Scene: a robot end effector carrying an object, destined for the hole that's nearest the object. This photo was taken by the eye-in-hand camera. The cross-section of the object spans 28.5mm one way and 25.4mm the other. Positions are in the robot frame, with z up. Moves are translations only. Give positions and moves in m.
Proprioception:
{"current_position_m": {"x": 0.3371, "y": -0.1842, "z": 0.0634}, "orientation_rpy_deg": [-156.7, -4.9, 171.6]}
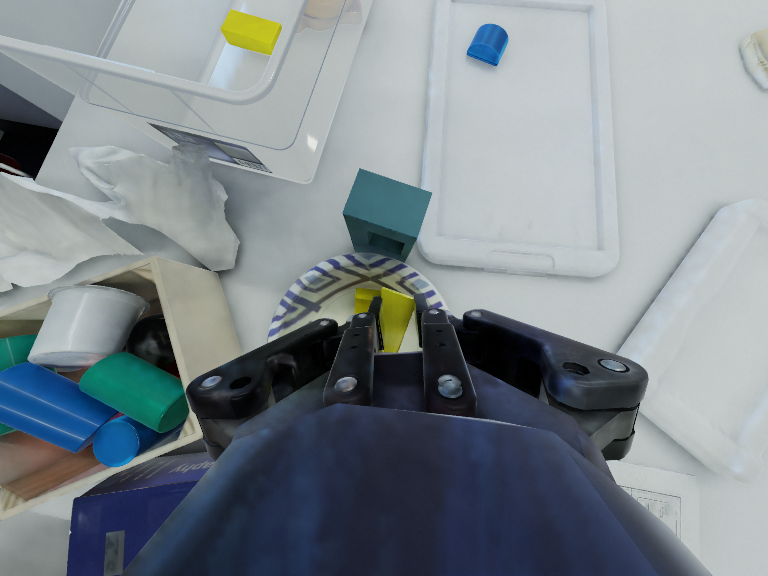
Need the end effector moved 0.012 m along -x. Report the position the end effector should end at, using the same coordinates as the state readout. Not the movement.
{"x": 0.3251, "y": -0.1842, "z": 0.0634}
